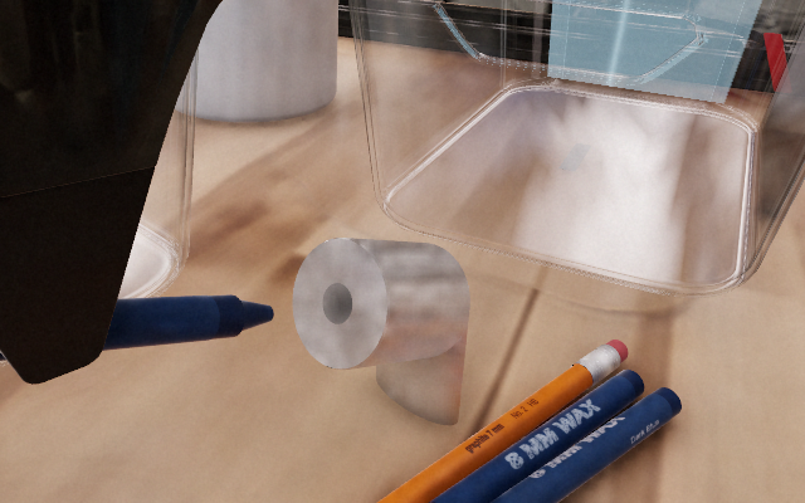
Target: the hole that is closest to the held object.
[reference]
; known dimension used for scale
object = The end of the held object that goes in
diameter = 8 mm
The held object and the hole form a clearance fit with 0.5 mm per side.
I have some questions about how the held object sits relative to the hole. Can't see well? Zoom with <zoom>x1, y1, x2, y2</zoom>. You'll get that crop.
<zoom>100, 190, 350, 440</zoom>
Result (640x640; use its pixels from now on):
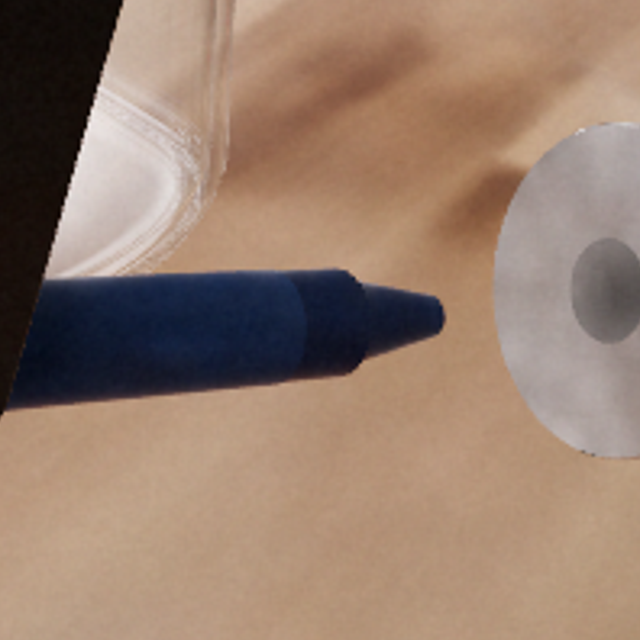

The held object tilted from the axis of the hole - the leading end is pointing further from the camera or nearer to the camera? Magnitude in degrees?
0.9° nearer

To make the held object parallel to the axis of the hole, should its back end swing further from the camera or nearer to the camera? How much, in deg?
0.9° nearer

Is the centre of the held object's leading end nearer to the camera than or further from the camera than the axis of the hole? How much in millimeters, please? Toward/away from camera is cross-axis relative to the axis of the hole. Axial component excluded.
0.9 mm further

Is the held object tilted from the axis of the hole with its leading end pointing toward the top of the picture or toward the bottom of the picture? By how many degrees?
0.8° up

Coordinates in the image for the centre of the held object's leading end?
(434, 315)

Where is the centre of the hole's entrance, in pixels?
(608, 290)

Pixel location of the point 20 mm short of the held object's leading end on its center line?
(208, 331)

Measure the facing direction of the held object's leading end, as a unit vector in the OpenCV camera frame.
[0.63, 0.01, 0.78]

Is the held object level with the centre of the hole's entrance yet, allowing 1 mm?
No

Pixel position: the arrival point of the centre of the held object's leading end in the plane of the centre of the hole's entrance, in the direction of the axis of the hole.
(601, 307)

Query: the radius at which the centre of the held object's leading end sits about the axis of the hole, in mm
1.6

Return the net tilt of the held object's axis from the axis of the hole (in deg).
1.2
